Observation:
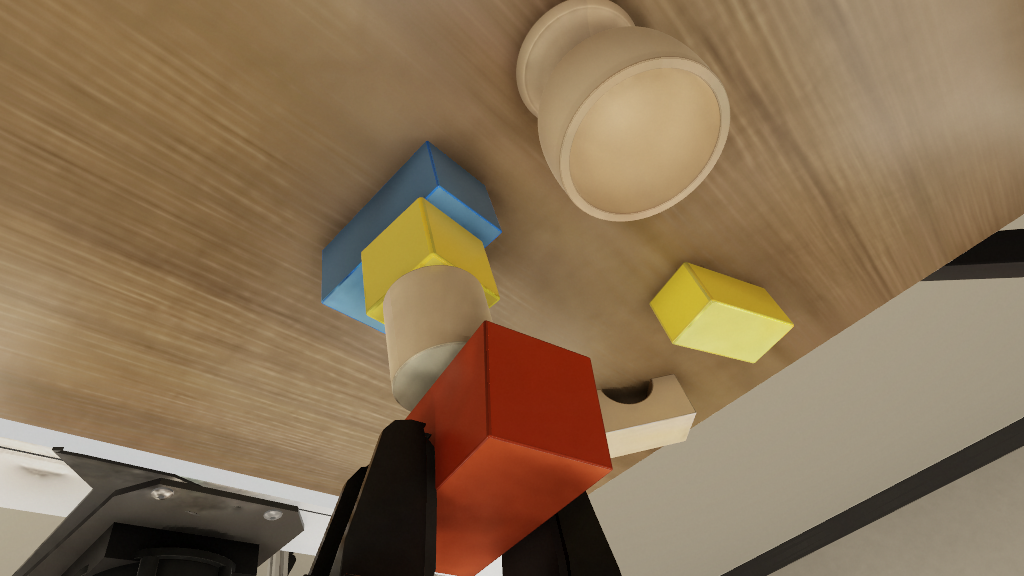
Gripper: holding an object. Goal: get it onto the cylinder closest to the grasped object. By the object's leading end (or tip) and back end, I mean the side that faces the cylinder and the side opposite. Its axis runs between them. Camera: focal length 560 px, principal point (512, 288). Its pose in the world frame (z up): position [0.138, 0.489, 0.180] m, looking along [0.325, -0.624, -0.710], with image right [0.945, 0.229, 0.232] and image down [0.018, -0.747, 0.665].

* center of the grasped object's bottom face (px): (476, 409)
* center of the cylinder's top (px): (450, 382)
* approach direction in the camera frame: [-0.23, -0.66, 0.71]
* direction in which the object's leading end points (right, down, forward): [-0.07, -0.68, 0.73]
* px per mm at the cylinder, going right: 3.9
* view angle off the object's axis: 55°
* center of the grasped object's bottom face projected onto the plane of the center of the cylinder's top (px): (471, 389)
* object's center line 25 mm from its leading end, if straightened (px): (496, 499)

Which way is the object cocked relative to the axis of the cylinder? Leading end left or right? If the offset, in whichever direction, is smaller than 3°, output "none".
right

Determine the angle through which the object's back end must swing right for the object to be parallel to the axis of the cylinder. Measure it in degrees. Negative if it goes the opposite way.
10

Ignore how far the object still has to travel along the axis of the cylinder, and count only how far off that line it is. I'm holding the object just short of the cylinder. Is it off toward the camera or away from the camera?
It's off away from the camera.

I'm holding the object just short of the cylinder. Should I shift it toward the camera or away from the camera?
I should shift it toward the camera.

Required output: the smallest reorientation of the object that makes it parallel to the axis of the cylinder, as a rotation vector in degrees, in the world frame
[-2, 9, 0]

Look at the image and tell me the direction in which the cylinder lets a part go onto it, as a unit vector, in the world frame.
[0.00, 0.00, -1.00]

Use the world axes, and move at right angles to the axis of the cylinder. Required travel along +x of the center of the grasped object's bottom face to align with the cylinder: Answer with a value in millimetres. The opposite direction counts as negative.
-6

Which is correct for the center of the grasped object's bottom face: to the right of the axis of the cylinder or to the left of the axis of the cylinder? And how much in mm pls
right, 5 mm

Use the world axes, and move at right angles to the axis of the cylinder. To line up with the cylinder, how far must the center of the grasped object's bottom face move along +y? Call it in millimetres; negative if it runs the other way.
3

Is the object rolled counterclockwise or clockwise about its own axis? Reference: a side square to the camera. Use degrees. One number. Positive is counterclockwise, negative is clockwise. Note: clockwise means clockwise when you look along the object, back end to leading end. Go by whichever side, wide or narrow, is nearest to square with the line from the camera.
-29
